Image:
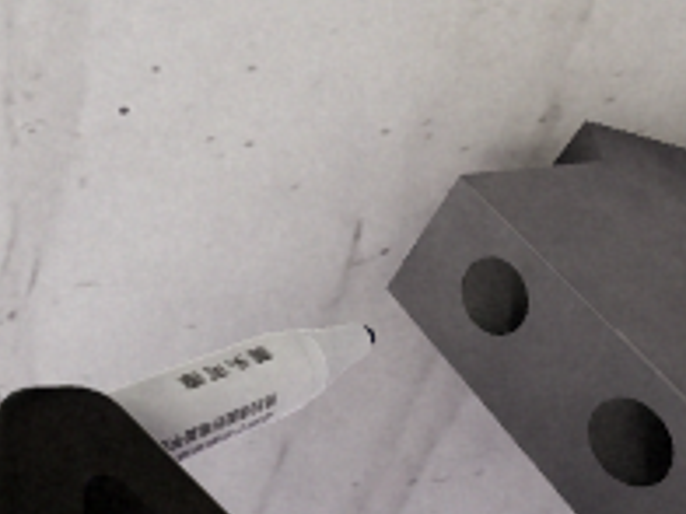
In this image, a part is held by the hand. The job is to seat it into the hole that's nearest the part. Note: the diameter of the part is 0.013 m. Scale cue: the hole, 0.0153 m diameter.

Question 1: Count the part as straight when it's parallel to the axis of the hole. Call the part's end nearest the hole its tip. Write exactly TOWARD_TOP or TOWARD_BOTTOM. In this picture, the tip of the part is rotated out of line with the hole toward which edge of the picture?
TOWARD_TOP

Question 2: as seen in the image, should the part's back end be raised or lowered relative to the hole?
it should be raised.

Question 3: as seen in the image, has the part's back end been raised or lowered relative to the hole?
it's been lowered.

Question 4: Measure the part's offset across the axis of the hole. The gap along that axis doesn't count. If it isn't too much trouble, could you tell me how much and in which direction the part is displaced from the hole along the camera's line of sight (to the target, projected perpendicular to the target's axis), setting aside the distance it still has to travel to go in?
1.8 mm away from the camera

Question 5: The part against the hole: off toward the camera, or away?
away

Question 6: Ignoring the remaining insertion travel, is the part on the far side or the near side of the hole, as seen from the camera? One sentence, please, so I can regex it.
It is on the far side.

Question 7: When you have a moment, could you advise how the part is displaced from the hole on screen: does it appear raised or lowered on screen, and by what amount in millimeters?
Lowered, 2.8 mm

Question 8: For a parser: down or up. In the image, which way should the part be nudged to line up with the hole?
up

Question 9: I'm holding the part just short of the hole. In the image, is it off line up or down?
down

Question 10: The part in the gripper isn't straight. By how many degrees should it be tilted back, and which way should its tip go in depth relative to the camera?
11°, tip toward the camera
